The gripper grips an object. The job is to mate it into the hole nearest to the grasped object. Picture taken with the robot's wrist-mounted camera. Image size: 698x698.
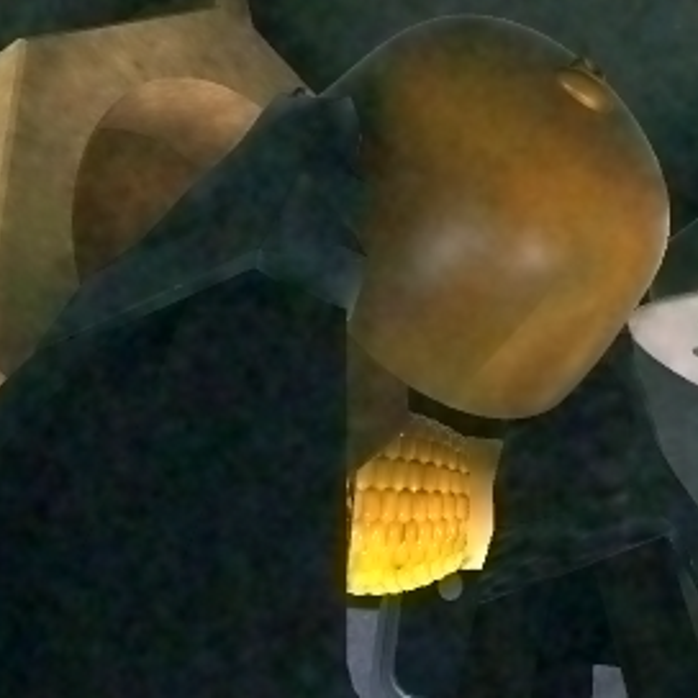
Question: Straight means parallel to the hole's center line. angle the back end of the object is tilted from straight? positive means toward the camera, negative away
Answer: -3°
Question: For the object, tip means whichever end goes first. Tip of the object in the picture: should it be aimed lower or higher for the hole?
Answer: higher
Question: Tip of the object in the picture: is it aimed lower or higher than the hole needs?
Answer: lower
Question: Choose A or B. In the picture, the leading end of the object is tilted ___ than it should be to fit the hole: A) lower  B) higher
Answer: A
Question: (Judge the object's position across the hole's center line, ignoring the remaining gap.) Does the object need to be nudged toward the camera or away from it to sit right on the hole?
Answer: Away from it
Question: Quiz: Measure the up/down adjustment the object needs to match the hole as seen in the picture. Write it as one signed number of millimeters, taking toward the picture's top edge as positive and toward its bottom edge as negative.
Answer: +11.8 mm
